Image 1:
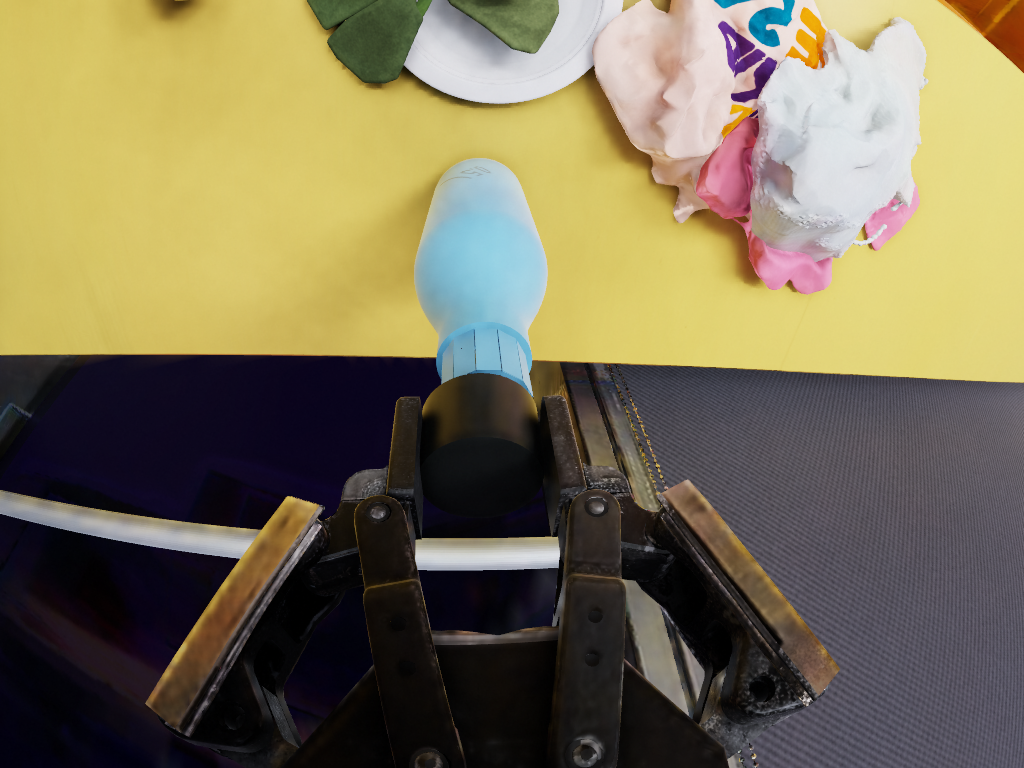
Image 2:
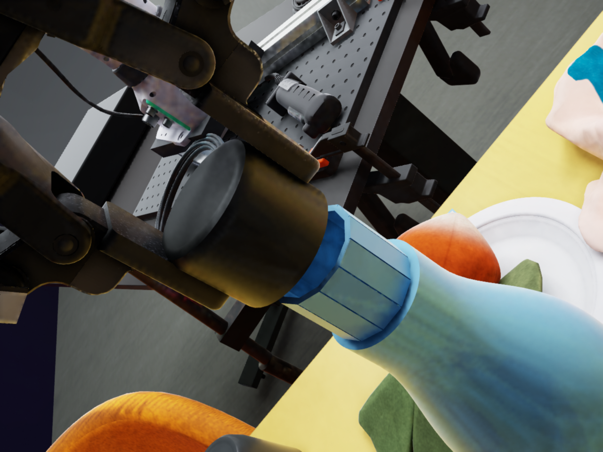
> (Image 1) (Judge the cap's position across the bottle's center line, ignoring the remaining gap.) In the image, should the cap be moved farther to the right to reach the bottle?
Yes
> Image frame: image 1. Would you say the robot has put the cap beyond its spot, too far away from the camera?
No
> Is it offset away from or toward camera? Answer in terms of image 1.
Toward
